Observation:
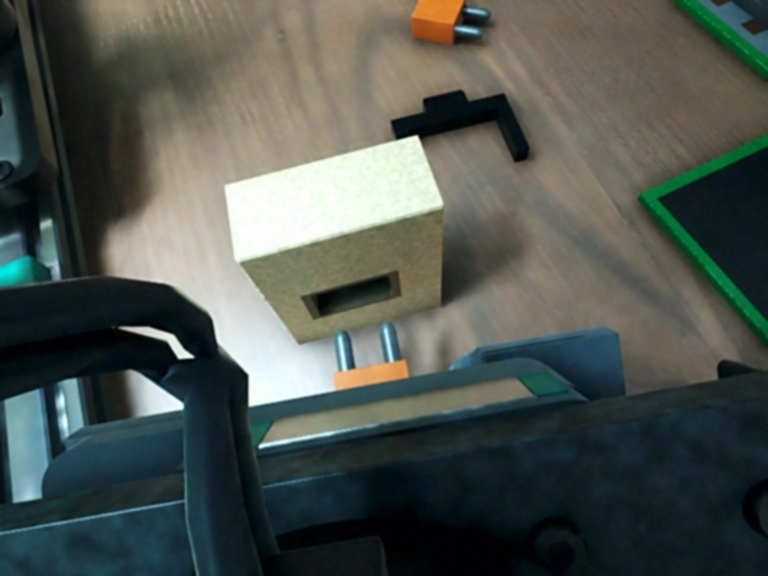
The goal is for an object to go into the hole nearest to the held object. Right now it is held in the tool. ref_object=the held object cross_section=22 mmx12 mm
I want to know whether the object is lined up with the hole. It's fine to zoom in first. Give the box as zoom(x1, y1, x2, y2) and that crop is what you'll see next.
zoom(230, 200, 460, 430)
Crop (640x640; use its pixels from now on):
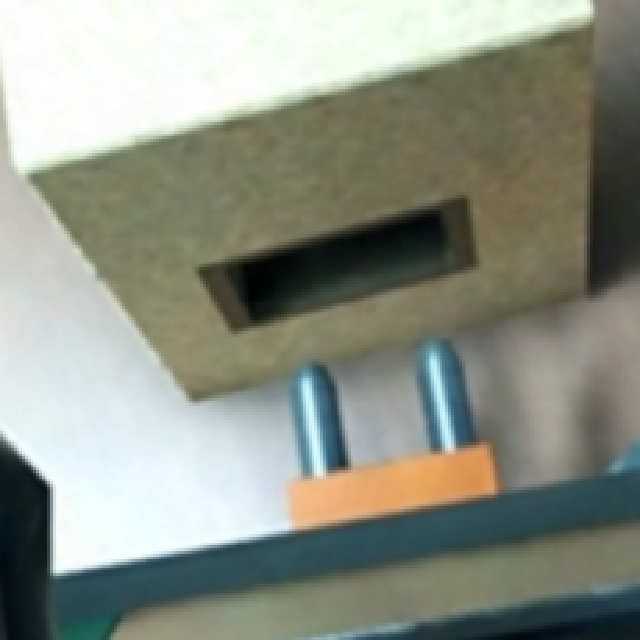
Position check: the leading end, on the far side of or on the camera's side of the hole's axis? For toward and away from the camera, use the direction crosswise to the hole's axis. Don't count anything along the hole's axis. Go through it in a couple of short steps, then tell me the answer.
Leading end at (371, 354), hole at (344, 267)
Gap along the axis ≈ 14.1 mm
Pushed straight in, it lands at (344, 246)
Its miss has a component of 20.4 px towards the camera
Scale that way ≈ 3.73 px/mm
Offset = 20.4 / 3.73 = 5.5 mm
Final answer: Camera's side
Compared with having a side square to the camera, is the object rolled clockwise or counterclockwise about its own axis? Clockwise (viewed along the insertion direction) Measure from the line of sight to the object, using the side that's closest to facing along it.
Counterclockwise
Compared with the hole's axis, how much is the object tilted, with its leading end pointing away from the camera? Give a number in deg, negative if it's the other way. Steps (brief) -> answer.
Leading end at (371, 354)
10 mm back along its center line: (386, 439)
If it were straight, that would be at (392, 436)
The difference has a component of 1.9 px away from the camera
At about 2.97 px/mm, that's 1.9 / 2.97 = 0.6 mm
Its rear end leans asin(0.6 / 10) = 3° that way, so its leading end points towards the camera
Final answer: -3
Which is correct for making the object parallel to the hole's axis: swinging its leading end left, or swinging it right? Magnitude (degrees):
Left, 4 degrees
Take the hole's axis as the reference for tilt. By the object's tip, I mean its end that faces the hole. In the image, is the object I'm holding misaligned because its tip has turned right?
Yes
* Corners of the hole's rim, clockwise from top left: (223, 268), (444, 208), (454, 267), (252, 322)
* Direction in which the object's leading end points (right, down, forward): [-0.18, -0.91, 0.38]
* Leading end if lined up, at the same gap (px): (370, 373)
